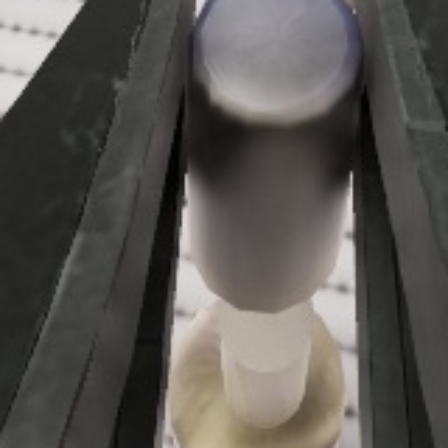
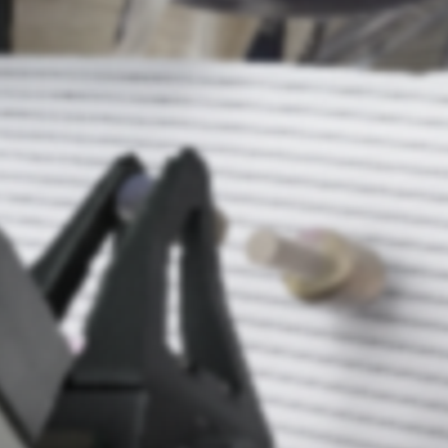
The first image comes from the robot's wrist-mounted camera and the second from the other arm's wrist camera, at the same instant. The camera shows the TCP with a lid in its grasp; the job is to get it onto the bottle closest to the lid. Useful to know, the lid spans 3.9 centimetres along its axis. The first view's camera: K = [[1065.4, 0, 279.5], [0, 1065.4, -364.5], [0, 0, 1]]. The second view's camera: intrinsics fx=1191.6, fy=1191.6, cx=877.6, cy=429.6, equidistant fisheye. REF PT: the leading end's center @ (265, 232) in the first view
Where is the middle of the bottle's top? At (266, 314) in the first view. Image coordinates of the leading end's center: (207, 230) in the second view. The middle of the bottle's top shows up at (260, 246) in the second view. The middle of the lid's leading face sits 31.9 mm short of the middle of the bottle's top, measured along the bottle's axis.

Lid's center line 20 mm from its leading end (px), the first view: (270, 143)
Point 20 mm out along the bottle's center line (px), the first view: (266, 264)
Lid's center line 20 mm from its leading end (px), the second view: (171, 214)
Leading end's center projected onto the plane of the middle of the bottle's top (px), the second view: (260, 247)
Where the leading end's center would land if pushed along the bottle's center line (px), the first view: (264, 317)
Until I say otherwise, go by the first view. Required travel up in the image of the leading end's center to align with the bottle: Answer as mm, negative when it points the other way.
0.3
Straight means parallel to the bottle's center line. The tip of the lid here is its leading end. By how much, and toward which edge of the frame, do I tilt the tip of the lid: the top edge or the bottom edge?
4° toward the top edge
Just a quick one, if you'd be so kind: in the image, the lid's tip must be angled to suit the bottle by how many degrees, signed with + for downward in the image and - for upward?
-4°
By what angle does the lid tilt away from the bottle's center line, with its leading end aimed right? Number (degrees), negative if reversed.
-1
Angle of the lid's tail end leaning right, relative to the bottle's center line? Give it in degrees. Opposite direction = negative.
1
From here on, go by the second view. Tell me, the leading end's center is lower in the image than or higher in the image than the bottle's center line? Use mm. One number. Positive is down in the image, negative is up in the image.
0.3
